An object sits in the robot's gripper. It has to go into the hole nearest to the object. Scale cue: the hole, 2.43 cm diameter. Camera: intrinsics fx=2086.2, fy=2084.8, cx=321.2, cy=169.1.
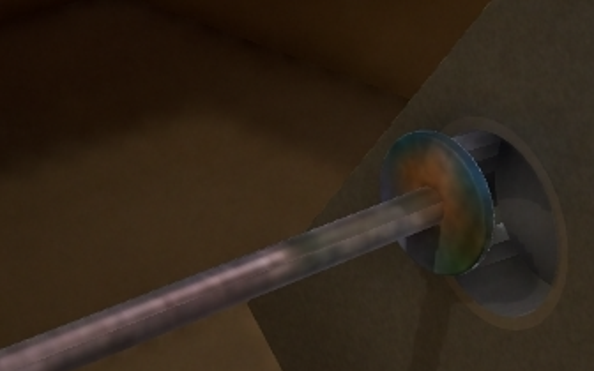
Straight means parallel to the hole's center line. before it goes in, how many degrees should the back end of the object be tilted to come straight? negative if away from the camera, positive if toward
-4°

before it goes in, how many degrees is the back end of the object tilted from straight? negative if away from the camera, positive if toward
+4°

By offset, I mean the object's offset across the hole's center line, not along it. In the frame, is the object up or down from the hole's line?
It's up from the line in the frame.

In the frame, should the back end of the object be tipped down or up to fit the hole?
up

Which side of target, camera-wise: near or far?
Far.

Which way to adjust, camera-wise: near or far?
Near.
